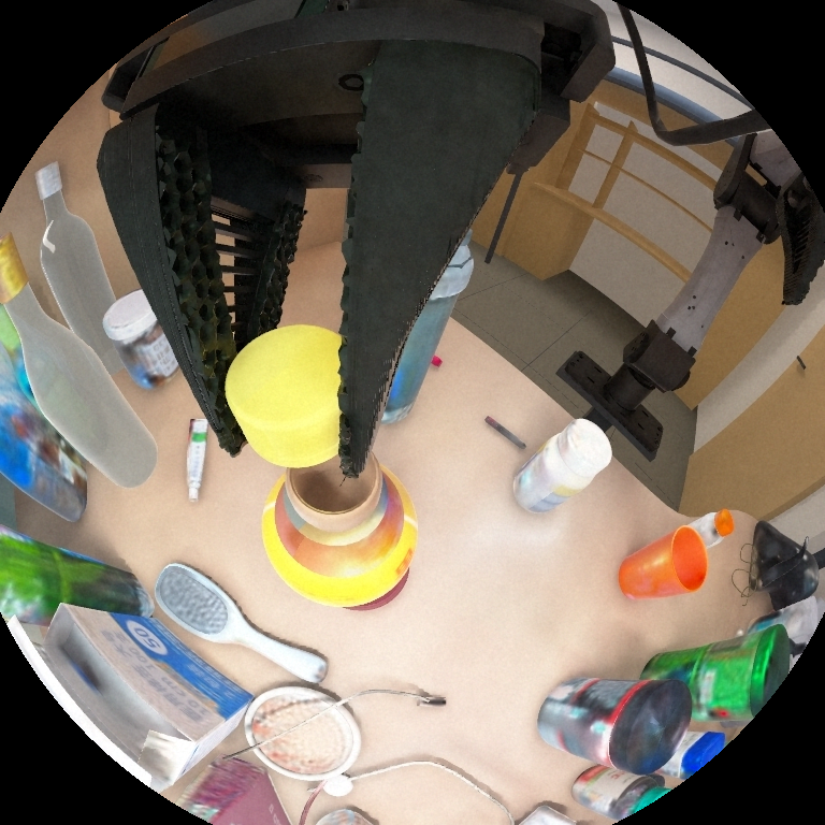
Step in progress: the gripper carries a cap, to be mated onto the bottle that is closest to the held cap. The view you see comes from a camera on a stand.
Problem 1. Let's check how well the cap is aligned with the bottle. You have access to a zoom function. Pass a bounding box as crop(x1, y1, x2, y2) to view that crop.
crop(190, 340, 470, 620)
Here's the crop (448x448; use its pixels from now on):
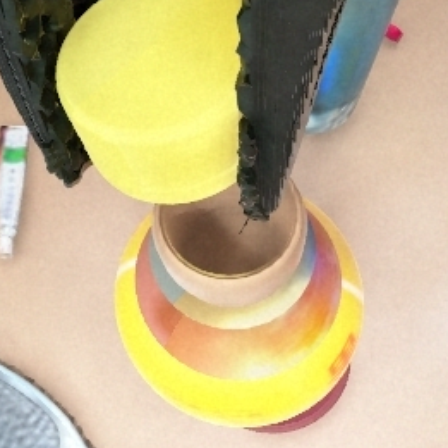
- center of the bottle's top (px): (228, 211)
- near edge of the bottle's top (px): (243, 283)
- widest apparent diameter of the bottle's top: 149 px
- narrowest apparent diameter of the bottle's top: 135 px
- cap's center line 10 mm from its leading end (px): (166, 75)
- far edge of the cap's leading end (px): (171, 44)
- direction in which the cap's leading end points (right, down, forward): [-0.11, 0.56, 0.82]
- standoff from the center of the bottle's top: 11.5 mm
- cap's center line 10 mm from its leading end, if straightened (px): (171, 74)
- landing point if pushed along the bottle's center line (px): (185, 153)

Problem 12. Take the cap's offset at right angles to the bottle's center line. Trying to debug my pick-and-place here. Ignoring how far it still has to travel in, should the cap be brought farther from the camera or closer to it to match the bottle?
Closer

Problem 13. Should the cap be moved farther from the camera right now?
No

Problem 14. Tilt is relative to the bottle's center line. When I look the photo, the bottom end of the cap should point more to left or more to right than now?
left

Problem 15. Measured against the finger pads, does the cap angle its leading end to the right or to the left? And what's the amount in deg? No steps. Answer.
left, 2°
